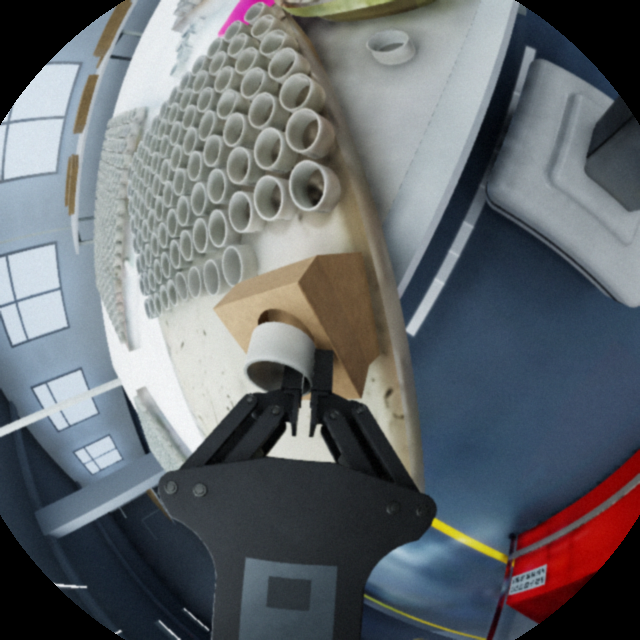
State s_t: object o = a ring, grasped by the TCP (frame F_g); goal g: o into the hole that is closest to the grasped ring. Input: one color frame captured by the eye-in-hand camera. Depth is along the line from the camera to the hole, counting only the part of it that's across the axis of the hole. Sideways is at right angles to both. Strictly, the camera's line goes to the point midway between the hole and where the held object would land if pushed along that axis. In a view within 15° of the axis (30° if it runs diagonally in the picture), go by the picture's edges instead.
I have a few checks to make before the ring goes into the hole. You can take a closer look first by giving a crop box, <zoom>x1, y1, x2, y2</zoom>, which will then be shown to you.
<zoom>220, 280, 340, 400</zoom>
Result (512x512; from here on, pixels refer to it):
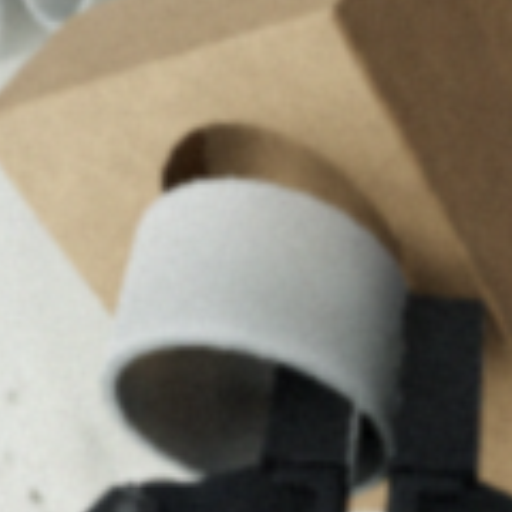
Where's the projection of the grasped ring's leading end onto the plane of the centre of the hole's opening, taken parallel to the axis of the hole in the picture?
(294, 246)
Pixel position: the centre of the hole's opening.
(284, 252)
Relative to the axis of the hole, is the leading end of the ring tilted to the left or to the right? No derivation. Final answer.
left
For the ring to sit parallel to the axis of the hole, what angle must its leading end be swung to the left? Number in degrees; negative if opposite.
-16.3
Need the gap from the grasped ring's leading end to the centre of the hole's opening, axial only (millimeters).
5.5 mm
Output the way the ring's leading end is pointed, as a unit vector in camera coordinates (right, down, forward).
[0.05, -0.76, 0.65]
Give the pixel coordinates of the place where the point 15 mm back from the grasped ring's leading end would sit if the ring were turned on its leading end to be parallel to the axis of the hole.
(217, 386)
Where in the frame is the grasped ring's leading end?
(275, 281)
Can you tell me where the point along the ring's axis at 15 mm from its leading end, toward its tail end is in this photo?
(255, 405)
